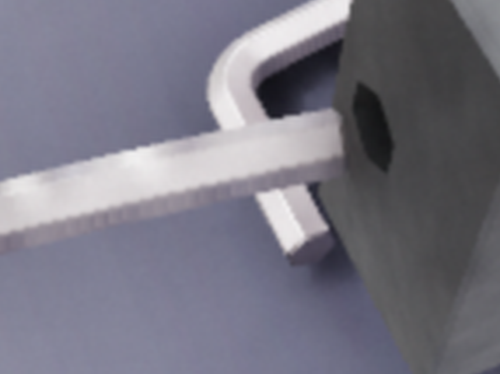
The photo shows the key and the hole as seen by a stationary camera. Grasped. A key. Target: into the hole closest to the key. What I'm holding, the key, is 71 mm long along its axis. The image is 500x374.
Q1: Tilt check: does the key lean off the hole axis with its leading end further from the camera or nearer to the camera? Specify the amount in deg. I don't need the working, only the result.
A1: nearer, 11°
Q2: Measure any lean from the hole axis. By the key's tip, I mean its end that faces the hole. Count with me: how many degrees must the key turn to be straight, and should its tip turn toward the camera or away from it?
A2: 11 degrees, away from the camera.
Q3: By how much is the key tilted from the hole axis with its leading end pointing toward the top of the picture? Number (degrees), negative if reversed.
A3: -6
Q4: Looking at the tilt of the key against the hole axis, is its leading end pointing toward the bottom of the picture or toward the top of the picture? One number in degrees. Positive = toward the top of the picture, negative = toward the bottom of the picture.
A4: -6
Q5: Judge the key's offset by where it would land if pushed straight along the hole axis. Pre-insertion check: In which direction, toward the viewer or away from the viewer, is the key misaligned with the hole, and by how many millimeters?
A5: Away from the viewer, 5 mm
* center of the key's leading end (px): (342, 141)
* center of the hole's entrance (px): (372, 127)
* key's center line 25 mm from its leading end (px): (29, 211)
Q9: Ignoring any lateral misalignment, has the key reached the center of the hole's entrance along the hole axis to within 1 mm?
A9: yes
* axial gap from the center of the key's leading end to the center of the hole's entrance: 1 mm
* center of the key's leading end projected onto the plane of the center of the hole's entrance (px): (351, 138)
